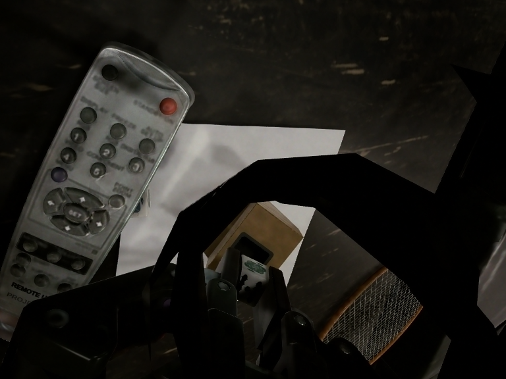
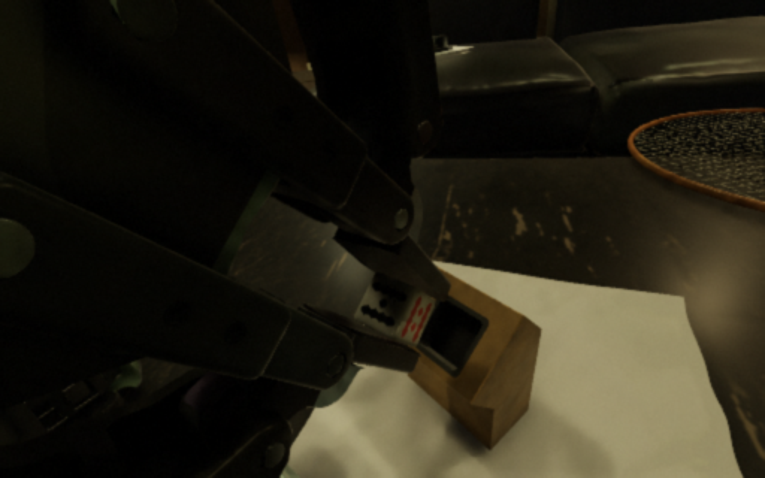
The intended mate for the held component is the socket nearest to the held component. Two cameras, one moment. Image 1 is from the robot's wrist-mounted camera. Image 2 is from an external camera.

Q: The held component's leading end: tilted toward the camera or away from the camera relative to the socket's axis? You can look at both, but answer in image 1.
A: Toward
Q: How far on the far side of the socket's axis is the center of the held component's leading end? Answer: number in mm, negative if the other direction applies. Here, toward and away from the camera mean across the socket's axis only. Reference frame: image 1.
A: -1.6
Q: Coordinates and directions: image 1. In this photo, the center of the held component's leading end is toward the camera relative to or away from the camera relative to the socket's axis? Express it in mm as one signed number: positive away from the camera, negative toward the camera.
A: -1.6
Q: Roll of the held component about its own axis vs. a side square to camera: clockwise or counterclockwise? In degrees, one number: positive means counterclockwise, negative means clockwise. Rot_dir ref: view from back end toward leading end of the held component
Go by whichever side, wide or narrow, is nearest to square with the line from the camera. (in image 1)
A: -28
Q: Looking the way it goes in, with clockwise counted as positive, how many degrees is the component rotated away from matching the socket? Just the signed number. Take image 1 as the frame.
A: -9
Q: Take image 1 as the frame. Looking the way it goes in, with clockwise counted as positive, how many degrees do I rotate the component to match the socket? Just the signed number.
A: +9
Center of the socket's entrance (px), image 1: (246, 258)
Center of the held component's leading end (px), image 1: (248, 272)
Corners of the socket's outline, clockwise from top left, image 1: (243, 235), (270, 254), (250, 280), (223, 261)
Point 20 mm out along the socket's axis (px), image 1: (247, 270)
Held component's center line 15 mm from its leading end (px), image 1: (248, 287)
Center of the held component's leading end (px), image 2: (406, 315)
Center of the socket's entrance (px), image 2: (448, 332)
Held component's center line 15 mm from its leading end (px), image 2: (384, 303)
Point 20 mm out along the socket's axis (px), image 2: (420, 319)
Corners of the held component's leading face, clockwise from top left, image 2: (398, 284), (438, 301), (416, 349), (377, 328)
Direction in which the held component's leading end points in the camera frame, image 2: [0.48, 0.39, 0.78]
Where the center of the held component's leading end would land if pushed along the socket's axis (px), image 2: (444, 332)
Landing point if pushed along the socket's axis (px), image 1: (247, 255)
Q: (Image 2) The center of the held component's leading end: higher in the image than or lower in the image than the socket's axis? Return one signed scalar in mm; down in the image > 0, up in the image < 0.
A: 0.6
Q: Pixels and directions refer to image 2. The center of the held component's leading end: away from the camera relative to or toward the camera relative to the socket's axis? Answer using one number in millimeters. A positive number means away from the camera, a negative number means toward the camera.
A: 1.5
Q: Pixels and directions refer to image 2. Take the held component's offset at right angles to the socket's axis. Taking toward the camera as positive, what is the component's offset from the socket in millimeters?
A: -1.5 mm
